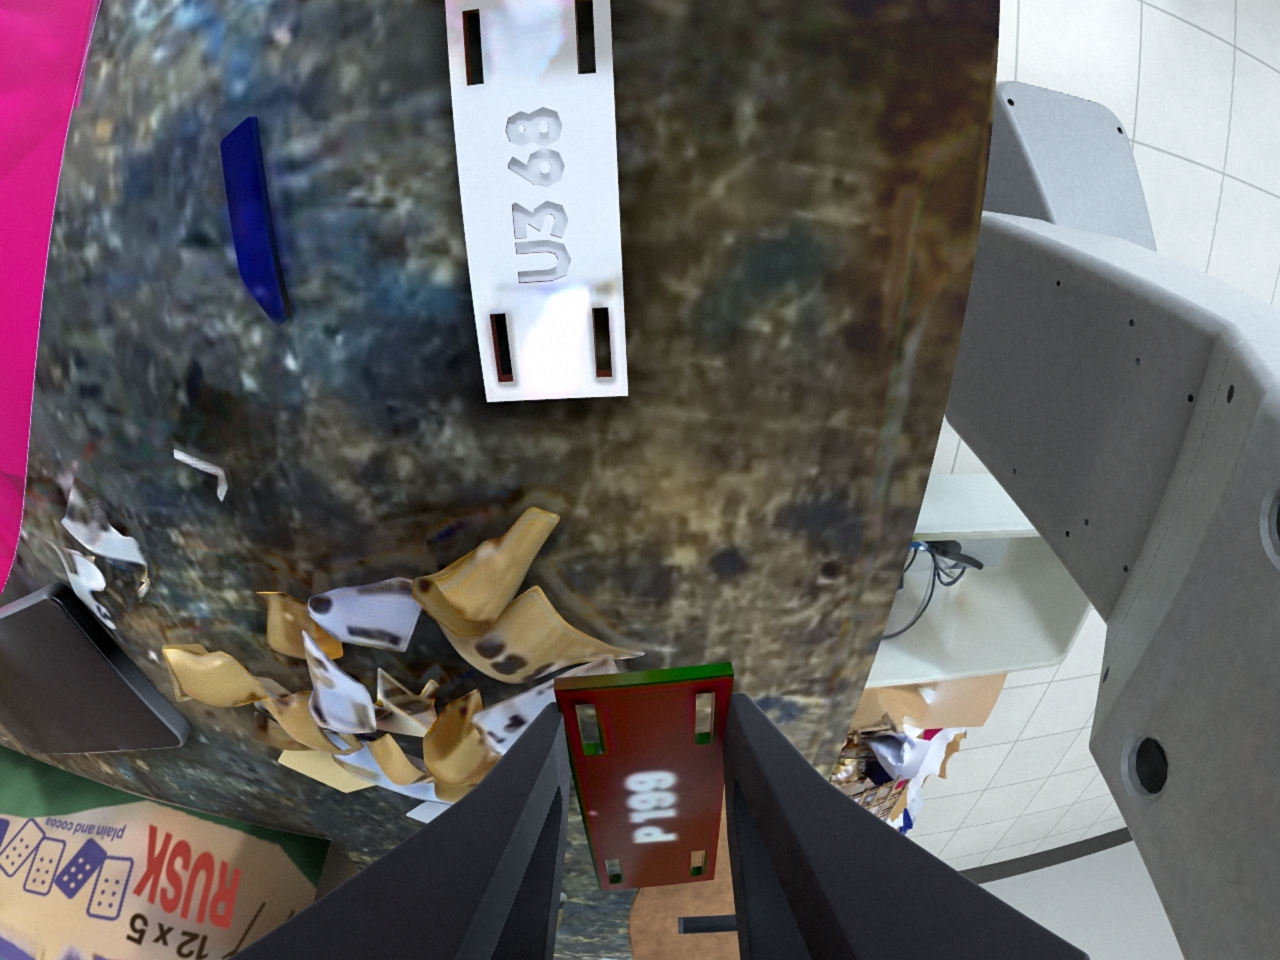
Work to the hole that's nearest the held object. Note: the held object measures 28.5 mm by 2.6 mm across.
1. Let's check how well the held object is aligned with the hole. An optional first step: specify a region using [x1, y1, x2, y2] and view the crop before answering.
[500, 550, 910, 960]
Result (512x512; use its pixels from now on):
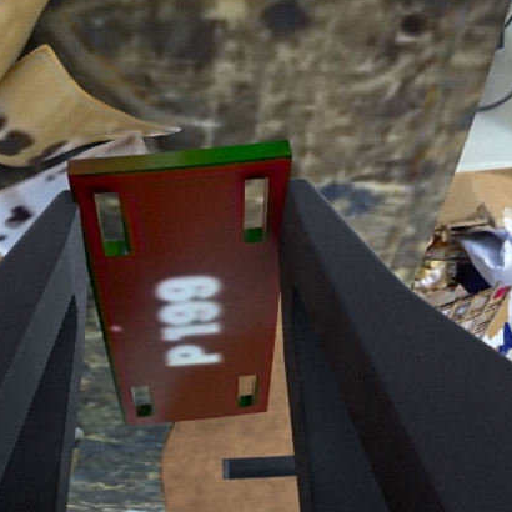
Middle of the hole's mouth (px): [299, 465]

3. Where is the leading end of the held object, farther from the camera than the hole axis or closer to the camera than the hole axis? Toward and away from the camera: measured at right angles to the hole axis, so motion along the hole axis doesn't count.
Farther

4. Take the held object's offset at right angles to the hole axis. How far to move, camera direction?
3 mm toward the camera.

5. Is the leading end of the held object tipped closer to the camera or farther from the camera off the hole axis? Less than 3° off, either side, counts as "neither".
neither

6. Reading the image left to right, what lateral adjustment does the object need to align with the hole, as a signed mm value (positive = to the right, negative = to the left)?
+22 mm

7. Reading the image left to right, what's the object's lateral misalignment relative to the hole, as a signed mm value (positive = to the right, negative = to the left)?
-22 mm

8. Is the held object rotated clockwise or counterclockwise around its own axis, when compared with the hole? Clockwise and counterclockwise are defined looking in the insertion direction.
Counterclockwise

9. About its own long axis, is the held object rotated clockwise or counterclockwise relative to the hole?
Counterclockwise
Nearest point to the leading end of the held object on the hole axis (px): [306, 427]
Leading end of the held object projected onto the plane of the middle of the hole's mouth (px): [199, 453]

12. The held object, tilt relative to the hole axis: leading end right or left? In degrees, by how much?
Left, 1°
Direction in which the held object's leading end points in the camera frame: [0.04, 0.86, 0.51]
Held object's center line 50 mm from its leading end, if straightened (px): [181, 286]
